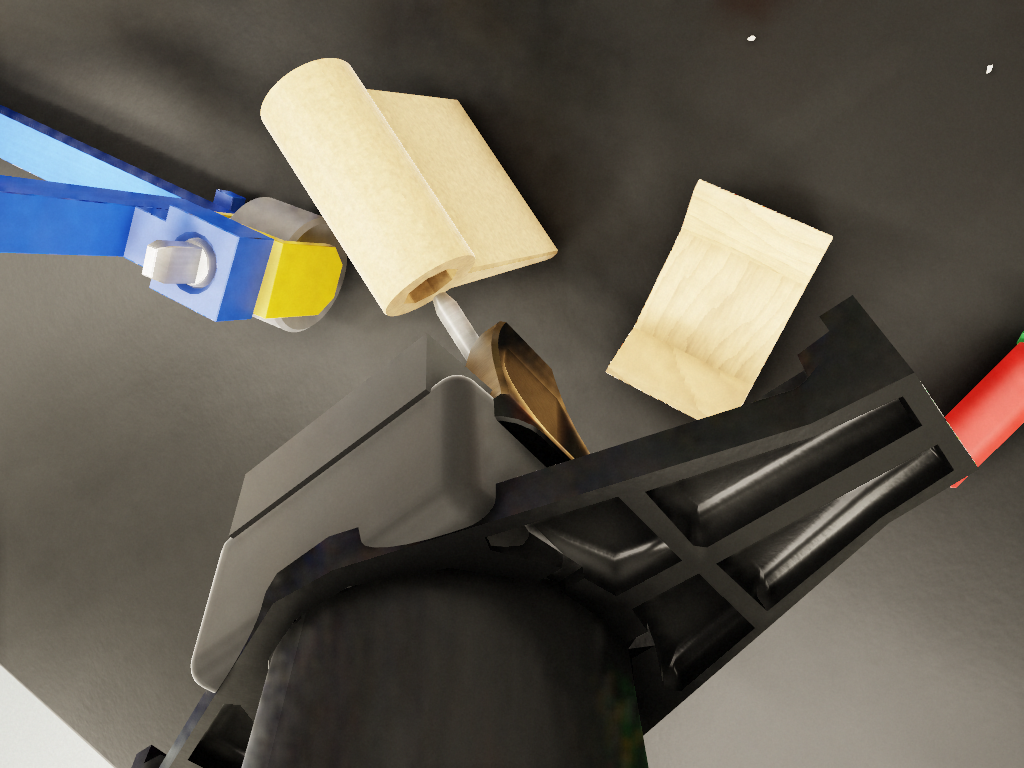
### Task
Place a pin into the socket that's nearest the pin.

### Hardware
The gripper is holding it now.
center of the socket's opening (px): (430,286)
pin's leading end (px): (438,295)
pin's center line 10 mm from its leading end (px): (458,327)
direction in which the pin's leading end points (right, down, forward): [-0.54, -0.84, 0.11]
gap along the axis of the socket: 2 mm
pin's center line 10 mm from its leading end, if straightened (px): (459,327)
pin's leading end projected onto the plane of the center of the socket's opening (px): (433,288)
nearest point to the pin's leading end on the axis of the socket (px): (435,293)
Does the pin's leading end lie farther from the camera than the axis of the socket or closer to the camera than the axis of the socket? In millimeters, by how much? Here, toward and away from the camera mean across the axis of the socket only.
farther, 3 mm
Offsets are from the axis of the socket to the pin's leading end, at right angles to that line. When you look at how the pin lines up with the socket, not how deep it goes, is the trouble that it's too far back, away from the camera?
Yes
